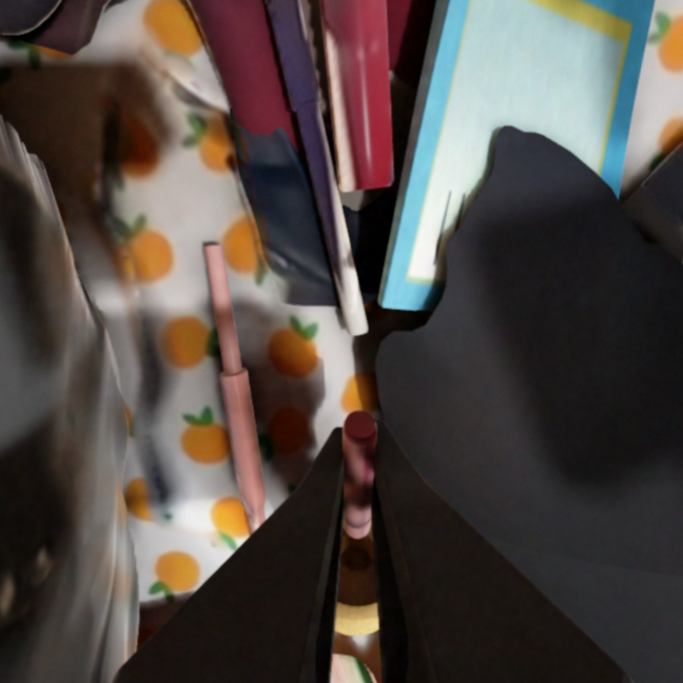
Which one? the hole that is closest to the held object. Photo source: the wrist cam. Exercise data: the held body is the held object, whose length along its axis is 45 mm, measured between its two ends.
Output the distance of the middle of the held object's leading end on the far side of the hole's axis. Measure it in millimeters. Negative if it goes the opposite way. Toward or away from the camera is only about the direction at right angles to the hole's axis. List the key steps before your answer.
Leading end at (356, 523), hole at (356, 549)
Gap along the axis ≈ 6.5 mm
Pushed straight in, it lands at (356, 534)
Its miss has a component of 15.5 px further from the camera
Scale that way ≈ 3.34 px/mm
Offset = 15.5 / 3.34 = 4.6 mm
Answer: 4.6
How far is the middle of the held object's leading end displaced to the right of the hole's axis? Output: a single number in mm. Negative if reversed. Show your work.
Leading end at (356, 523), hole at (356, 549)
Gap along the axis ≈ 6.5 mm
Pushed straight in, it lands at (356, 534)
Its miss has a component of 1.6 px to the left
Scale that way ≈ 3.31 px/mm
Offset = 1.6 / 3.31 = 0.5 mm
Answer: -0.5
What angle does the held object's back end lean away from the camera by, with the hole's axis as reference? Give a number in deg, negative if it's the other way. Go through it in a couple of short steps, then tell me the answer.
If it were straight, the held object would be seen about 28° from end-on
It's seen about 27° from end-on
Its back end leans 28 - 27 = 1° nearer to the camera, so its leading end points further from the camera
Answer: -1
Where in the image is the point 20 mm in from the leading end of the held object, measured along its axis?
(358, 485)
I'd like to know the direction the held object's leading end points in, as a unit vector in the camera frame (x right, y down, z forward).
[0.00, 0.79, 0.61]
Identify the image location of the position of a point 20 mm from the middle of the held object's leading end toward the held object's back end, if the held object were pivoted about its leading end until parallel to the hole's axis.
(359, 483)
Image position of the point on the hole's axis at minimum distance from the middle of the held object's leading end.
(357, 538)
